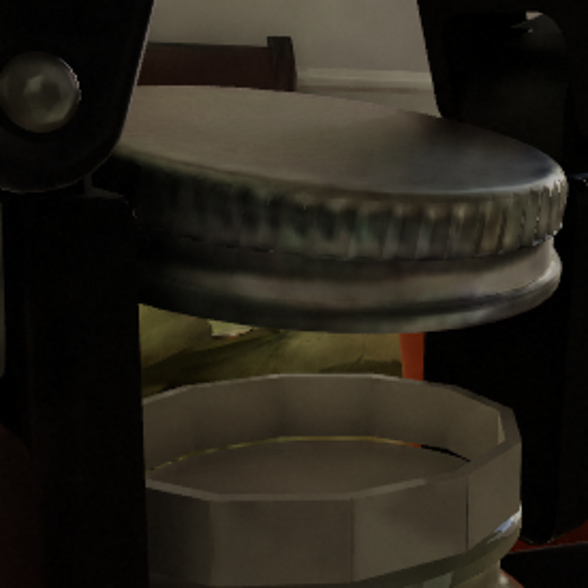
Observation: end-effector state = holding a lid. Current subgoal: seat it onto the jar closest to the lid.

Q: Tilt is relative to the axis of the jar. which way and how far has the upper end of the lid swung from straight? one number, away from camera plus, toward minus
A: -9°

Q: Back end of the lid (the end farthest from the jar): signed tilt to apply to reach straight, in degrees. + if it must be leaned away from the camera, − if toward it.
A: 9°

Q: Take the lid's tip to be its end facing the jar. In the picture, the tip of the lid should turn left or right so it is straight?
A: right

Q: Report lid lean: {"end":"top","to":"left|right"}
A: {"end":"top","to":"right"}
